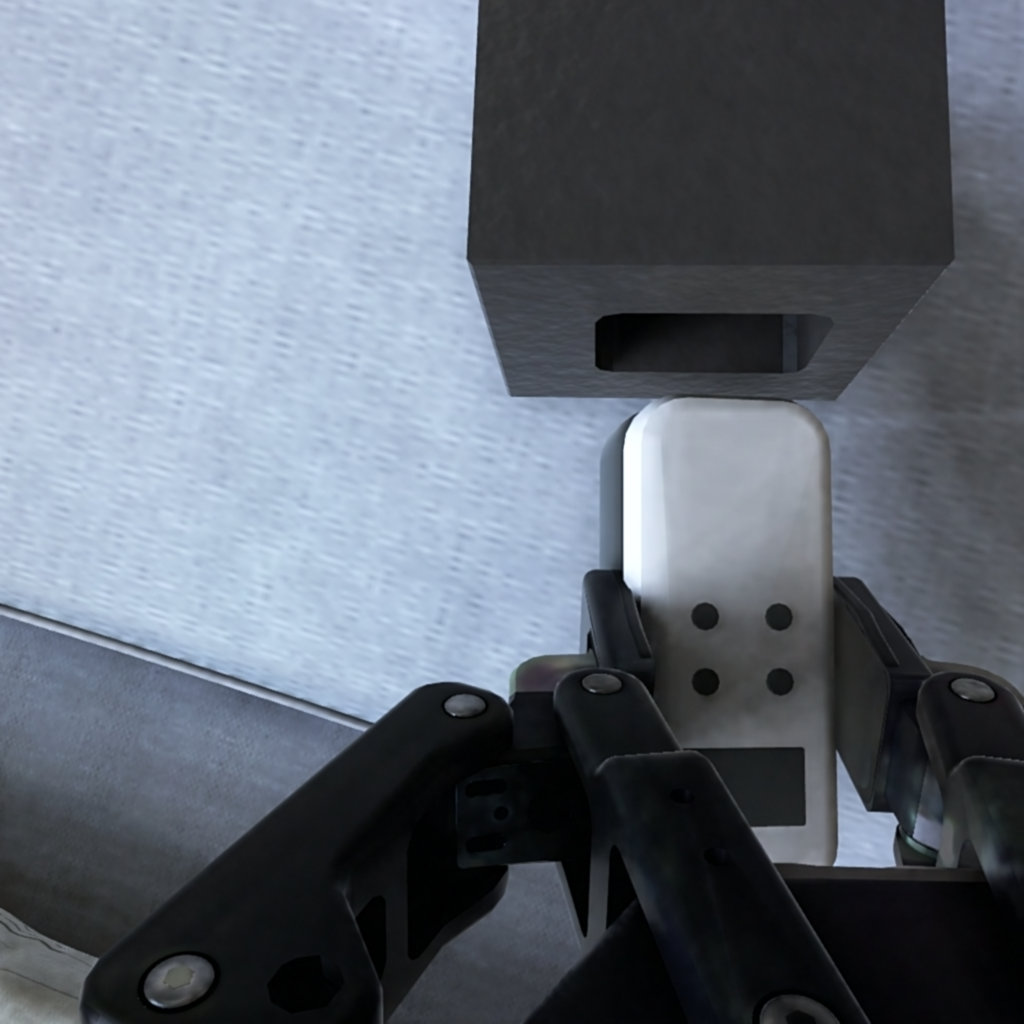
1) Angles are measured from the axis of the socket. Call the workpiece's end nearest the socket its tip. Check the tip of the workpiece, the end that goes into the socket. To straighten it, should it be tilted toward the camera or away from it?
Away from it
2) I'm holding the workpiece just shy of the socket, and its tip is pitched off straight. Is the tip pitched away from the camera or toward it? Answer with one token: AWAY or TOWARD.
TOWARD
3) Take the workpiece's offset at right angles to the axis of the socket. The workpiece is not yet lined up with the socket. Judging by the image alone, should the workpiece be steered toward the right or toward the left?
Toward the left
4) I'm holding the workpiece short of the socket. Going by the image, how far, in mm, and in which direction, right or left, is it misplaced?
1 mm, right
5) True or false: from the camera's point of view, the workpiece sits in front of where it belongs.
False
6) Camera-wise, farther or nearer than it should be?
Farther
